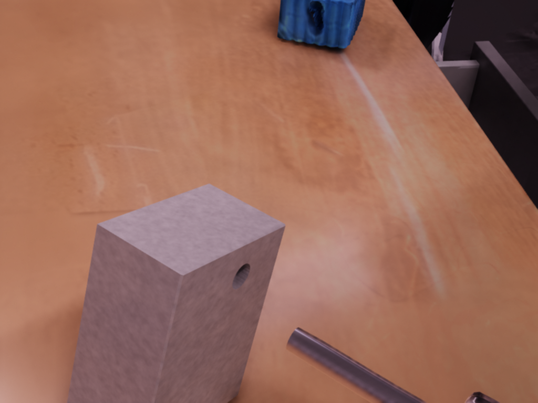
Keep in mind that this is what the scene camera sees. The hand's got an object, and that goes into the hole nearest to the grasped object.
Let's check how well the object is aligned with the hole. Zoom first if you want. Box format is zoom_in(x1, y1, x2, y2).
zoom_in(160, 180, 380, 400)
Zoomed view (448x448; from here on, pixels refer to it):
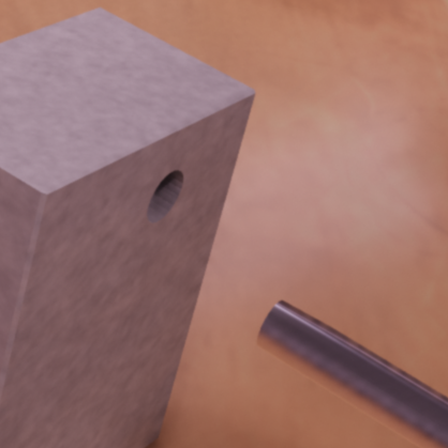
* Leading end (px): [270, 323]
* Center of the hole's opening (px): [165, 196]
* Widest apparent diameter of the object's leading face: 53 px
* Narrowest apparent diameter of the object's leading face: 13 px
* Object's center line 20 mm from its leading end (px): [388, 390]
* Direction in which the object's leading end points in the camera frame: [-0.84, -0.43, 0.34]
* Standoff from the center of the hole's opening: 27 mm
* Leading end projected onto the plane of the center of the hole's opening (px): [128, 237]
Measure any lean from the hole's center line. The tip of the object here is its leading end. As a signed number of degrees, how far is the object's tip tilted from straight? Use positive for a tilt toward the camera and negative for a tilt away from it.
+5.2°
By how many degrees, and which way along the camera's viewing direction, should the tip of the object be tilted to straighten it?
5.2° away from the camera
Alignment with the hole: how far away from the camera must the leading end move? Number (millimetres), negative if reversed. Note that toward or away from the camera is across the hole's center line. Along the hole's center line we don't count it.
+4
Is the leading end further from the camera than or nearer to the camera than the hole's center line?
Nearer
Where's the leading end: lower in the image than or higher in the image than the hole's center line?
Lower
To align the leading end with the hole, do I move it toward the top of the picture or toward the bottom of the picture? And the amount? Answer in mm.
Up, 8 mm
